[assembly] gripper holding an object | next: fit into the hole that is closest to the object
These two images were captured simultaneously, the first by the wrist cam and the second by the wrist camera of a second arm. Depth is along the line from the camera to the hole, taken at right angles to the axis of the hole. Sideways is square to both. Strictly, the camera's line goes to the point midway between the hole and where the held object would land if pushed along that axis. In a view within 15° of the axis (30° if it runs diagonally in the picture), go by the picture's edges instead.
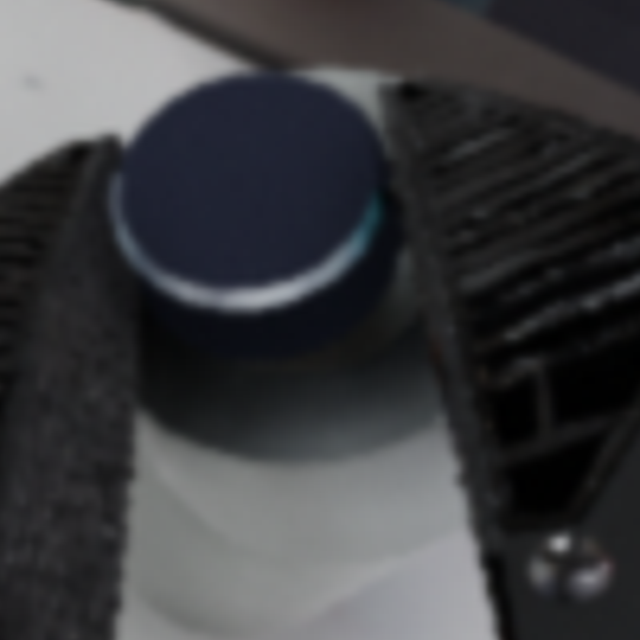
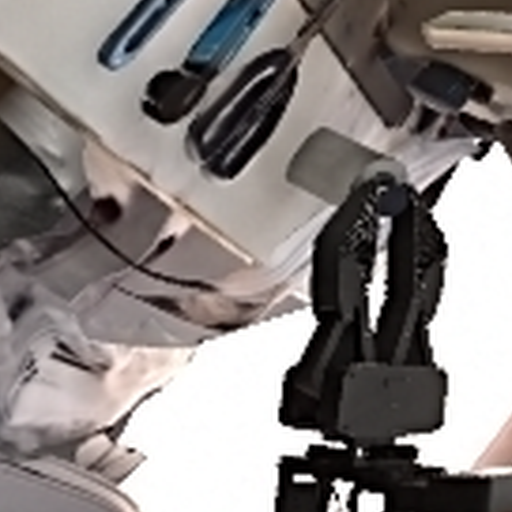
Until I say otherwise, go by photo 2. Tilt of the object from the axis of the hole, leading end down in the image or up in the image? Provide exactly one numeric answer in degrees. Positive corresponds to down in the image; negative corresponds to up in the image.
-0.8

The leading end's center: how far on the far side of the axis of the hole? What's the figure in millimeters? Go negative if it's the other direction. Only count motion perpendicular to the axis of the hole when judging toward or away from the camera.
-2

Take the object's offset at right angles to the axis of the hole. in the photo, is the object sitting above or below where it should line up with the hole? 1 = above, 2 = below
2

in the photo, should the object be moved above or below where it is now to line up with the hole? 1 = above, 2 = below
1
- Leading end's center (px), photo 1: (268, 249)
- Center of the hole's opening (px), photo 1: (303, 253)
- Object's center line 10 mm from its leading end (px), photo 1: (251, 196)
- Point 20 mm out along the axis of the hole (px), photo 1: (270, 144)
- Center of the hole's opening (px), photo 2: (378, 189)
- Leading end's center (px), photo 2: (379, 195)
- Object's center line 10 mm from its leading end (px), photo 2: (389, 200)
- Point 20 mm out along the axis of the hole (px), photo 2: (398, 198)
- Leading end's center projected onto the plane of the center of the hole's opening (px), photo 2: (373, 192)
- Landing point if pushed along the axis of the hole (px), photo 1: (278, 280)
